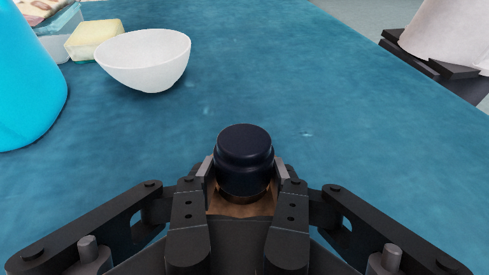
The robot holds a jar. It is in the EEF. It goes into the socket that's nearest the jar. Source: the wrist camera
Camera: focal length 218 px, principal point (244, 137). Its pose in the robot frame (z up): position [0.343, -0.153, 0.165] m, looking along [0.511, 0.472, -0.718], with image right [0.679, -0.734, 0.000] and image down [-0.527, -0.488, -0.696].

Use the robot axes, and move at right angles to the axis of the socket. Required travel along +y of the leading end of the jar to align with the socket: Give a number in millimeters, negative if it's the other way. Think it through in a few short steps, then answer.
Move right ≈ -0.6 mm, along [0.69, -0.73, 0.00]
Move farther from the camera ≈ 2.4 mm, along [0.73, 0.69, 0.00]
y: -0.6 × -0.73 + 2.4 × 0.69 = 2.1 mm
Final answer: 2.1
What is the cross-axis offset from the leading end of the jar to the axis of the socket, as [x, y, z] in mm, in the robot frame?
[1.3, 2.1, 0.0]
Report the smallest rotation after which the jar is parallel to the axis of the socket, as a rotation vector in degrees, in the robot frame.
[5, -6, 0]
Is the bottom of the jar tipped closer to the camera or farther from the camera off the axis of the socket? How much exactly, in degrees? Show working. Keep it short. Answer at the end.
If it were straight, the jar would be seen about 34° from end-on
It's seen about 42° from end-on
Its rear end leans 42 - 34 = 8° farther from the camera, so its bottom points closer to the camera
Final answer: 8 degrees closer
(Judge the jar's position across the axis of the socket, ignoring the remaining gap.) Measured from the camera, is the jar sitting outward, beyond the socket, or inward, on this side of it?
Inward
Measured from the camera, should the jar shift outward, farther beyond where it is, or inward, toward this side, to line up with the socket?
Outward
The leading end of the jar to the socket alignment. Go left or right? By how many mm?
0.6 mm left
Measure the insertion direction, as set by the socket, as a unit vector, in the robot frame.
[0.00, 0.00, -1.00]
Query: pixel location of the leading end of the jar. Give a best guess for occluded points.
(243, 175)
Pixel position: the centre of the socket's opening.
(242, 179)
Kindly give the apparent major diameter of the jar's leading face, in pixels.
55
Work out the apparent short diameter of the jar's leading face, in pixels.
41
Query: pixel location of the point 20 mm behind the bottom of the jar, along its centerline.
(243, 155)
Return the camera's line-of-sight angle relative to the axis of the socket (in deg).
33
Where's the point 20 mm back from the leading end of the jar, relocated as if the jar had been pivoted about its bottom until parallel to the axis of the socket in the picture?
(243, 158)
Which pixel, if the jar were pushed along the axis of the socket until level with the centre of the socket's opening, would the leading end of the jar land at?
(243, 182)
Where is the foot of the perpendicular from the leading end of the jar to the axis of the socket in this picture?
(242, 172)
